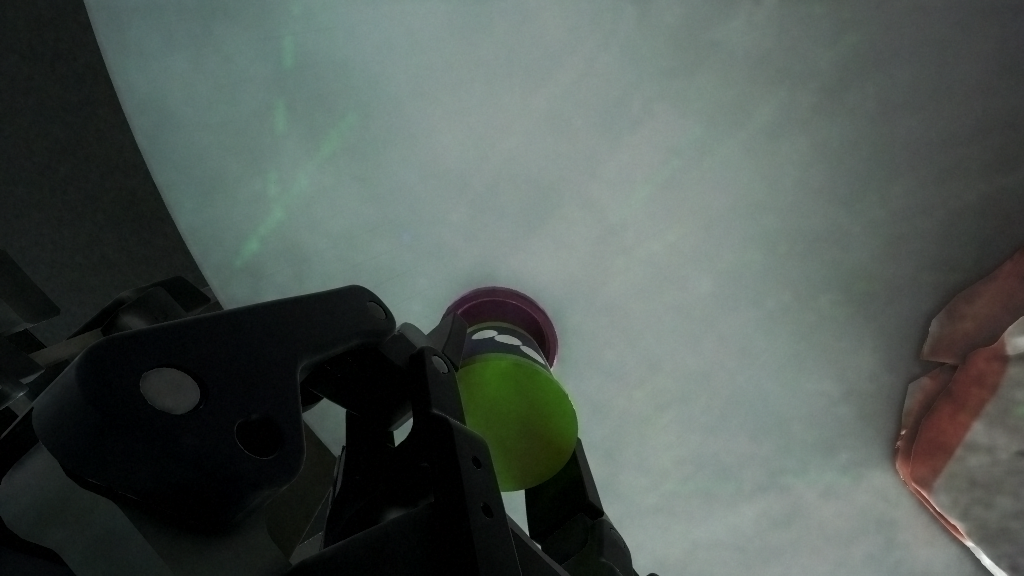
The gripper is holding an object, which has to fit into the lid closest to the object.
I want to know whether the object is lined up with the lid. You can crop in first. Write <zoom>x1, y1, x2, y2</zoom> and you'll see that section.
<zoom>370, 240, 590, 460</zoom>
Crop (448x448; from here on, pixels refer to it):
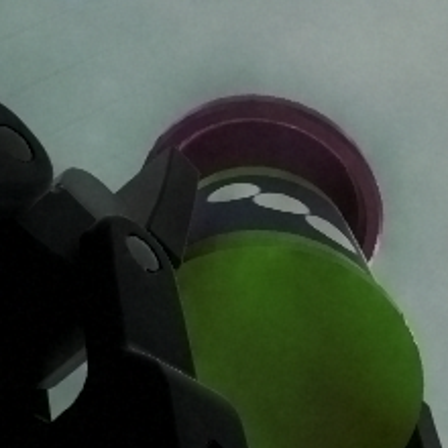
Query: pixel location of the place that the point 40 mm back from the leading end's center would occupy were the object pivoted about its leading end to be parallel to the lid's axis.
[240, 360]
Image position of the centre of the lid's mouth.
[258, 217]
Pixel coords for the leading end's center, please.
[257, 248]
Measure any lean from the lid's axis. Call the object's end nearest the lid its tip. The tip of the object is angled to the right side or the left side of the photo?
It is angled to the left side.
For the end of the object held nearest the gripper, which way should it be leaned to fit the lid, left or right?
left
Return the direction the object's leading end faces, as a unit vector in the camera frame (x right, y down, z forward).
[-0.02, -0.27, 0.96]
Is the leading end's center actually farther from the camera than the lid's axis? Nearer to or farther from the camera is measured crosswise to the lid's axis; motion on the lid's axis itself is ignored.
yes
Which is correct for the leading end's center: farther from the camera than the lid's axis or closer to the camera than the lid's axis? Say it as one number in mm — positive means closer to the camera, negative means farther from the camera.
-4.5
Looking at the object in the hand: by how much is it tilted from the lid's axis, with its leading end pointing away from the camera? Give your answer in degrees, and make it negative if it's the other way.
0.6
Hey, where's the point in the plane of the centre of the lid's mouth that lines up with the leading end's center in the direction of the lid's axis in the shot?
[259, 238]
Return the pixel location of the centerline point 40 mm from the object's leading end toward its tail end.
[254, 360]
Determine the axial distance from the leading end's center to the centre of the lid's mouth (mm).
4.9 mm
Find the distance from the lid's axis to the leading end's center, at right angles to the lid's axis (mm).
4.6 mm
